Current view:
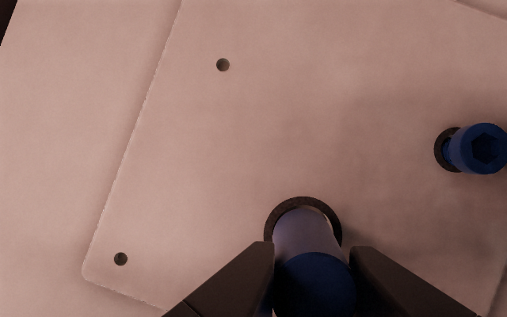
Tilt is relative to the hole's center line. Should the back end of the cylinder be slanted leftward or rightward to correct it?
It should be slanted rightward.
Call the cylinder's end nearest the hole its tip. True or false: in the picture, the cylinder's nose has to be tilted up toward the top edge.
False
